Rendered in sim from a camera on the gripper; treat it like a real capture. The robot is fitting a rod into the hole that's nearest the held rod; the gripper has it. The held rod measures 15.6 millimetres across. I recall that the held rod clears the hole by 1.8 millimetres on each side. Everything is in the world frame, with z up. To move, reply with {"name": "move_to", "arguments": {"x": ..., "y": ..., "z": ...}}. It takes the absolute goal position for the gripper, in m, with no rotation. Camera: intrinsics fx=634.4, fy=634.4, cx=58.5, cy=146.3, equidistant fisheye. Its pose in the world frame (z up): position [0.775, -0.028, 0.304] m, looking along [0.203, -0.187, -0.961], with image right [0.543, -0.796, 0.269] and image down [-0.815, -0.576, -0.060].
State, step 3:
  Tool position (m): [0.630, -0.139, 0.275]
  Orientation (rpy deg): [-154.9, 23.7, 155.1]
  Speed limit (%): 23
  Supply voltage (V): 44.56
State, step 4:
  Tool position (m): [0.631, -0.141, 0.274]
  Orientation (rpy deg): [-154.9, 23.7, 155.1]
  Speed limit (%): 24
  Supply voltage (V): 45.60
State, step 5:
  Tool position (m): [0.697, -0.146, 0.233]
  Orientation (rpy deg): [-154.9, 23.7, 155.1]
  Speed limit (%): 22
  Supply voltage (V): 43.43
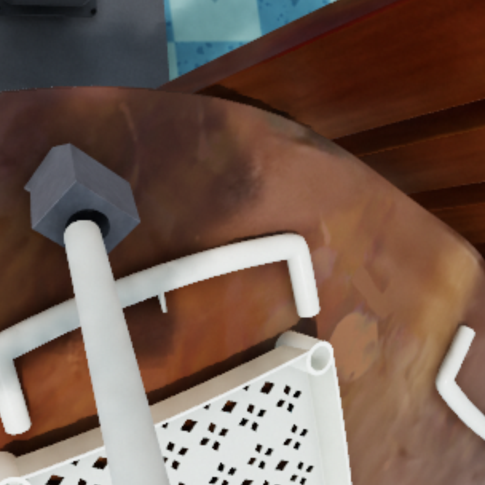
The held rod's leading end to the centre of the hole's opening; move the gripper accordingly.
{"name": "move_to", "arguments": {"x": 0.701, "y": -0.147, "z": 0.230}}
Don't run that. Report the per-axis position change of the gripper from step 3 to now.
[0.067, -0.007, -0.042]
